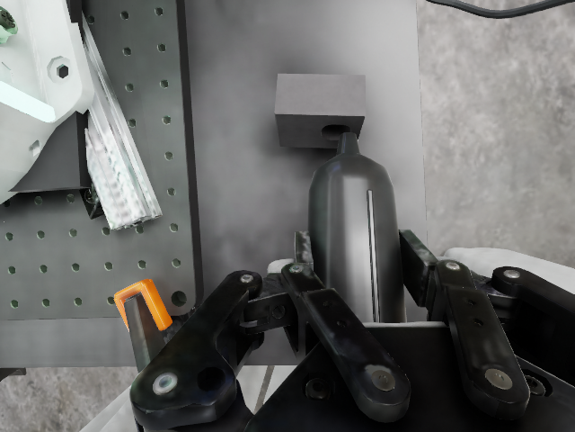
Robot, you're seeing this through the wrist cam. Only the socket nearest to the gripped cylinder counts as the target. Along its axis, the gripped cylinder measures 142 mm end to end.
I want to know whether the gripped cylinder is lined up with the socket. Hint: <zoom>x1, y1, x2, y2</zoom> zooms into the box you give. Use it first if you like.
<zoom>260, 100, 410, 250</zoom>
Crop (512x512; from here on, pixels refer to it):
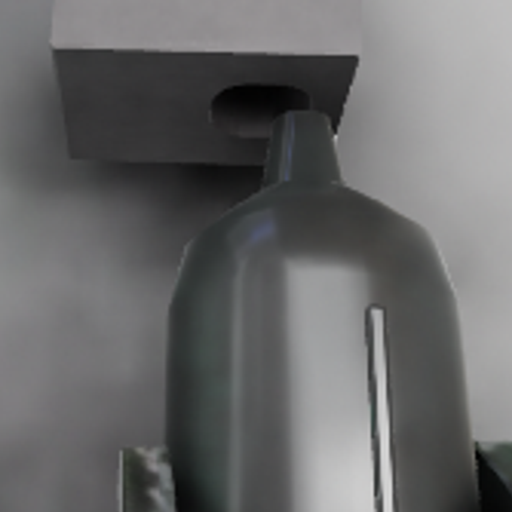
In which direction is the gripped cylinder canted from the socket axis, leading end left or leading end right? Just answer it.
left
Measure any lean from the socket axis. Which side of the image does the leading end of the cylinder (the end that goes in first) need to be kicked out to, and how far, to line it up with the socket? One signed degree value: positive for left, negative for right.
-2.0°
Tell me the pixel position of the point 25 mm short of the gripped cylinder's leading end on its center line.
(304, 259)
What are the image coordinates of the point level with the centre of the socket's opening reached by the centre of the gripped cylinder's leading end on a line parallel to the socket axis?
(300, 104)
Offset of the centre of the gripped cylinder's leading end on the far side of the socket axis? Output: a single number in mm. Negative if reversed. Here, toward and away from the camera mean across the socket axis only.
-2
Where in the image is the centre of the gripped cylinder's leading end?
(300, 124)
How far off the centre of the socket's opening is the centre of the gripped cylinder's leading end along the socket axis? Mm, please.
4 mm
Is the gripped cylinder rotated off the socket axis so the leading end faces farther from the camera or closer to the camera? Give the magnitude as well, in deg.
0.3° closer
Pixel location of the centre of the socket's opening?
(260, 111)
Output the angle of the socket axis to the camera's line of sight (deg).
58.2
